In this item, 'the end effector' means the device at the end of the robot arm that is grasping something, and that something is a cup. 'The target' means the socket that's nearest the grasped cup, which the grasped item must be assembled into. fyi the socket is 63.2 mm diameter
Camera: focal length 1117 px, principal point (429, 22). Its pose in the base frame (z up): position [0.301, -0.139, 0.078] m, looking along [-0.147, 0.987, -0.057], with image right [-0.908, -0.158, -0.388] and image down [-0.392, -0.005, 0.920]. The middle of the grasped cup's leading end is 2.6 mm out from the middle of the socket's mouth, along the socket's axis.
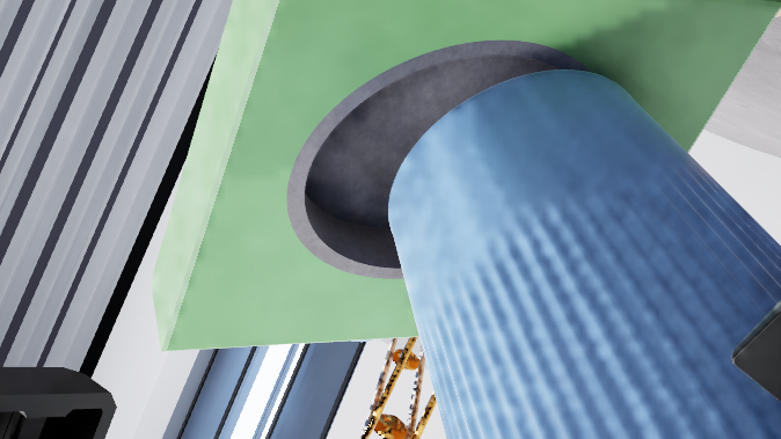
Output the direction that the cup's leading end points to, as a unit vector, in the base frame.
[0.46, 0.76, -0.47]
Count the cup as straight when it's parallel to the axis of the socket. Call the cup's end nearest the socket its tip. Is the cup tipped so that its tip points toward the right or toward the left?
Its tip points toward the left.
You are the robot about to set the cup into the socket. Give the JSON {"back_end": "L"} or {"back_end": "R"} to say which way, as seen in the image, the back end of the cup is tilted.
{"back_end": "R"}
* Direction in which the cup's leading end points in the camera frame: [-0.35, -0.61, 0.71]
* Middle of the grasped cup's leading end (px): (514, 169)
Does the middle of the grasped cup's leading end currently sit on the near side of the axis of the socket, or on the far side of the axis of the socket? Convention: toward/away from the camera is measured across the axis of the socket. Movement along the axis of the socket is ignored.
Far side
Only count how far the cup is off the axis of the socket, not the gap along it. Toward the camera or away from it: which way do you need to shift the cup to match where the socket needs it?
Toward
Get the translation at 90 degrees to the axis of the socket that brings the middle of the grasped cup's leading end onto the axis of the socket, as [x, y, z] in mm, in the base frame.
[11.0, -1.8, 6.2]
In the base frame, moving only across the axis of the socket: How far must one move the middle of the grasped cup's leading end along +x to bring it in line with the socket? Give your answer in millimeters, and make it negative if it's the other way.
11.0
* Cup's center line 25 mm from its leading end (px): (566, 260)
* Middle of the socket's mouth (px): (453, 169)
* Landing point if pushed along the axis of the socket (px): (509, 160)
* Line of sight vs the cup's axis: 54°
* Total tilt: 3°
